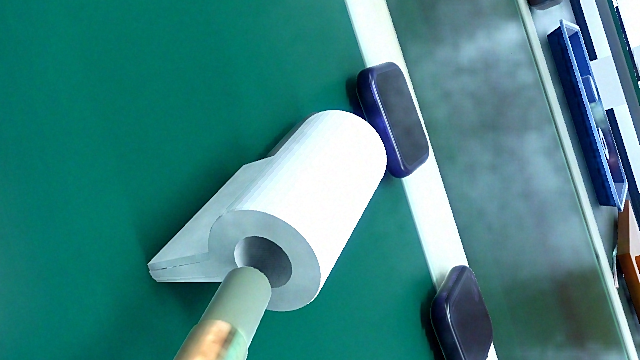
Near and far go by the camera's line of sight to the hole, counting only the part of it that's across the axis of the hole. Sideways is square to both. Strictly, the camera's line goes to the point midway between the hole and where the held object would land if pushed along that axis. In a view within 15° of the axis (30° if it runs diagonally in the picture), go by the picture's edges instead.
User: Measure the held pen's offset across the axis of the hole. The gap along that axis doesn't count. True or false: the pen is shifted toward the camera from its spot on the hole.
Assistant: False

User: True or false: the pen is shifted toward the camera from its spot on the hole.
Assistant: False

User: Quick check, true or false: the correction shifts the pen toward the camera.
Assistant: True

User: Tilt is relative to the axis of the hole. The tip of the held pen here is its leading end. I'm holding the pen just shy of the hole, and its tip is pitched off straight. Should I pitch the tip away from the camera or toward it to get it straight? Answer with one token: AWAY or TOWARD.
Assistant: TOWARD

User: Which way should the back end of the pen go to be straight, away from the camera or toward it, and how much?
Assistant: Away from the camera, 9 degrees.

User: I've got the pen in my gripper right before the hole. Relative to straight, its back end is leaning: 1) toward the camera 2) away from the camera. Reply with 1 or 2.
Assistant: 1

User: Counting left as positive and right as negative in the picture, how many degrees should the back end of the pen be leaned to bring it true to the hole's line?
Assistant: 5°
